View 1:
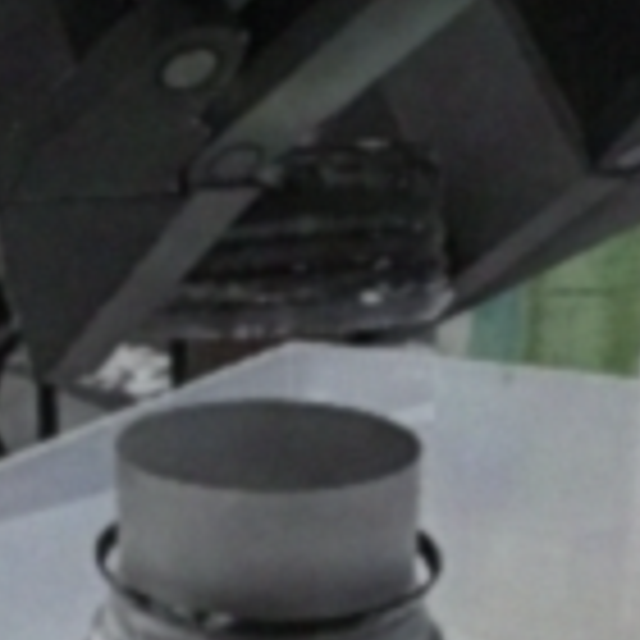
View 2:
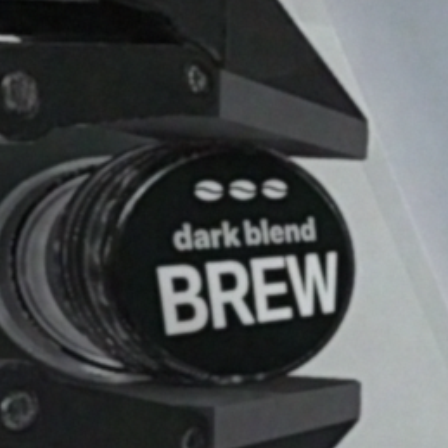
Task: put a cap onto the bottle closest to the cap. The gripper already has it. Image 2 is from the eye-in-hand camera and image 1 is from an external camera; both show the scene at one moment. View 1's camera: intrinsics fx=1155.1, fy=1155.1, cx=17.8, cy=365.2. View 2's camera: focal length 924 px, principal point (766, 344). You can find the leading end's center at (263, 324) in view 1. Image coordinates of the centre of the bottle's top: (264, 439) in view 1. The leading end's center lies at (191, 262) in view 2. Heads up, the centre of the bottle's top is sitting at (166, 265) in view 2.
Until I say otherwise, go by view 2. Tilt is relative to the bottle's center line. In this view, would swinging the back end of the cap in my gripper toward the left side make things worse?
No
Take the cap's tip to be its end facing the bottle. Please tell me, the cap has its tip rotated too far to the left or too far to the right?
Too far to the left.
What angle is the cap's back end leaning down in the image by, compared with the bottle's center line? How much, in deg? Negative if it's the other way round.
3
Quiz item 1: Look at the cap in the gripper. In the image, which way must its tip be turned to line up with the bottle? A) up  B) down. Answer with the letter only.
B
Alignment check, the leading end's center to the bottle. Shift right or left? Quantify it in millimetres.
0.1 mm left
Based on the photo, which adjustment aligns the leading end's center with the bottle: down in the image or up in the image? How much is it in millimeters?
0.0 mm
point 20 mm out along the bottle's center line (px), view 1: (264, 263)
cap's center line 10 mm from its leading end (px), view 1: (259, 232)
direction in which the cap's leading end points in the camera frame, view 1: [0.07, 0.99, 0.09]
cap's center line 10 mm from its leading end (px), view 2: (221, 263)
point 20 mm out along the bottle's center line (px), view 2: (203, 260)
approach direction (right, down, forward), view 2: [-0.73, -0.02, 0.68]
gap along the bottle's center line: 13.3 mm
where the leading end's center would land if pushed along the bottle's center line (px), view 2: (167, 266)
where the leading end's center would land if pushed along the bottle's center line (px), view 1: (263, 439)
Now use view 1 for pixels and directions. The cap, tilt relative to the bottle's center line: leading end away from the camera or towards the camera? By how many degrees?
9° towards
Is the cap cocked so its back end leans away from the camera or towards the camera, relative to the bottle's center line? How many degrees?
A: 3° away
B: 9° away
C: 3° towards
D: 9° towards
B
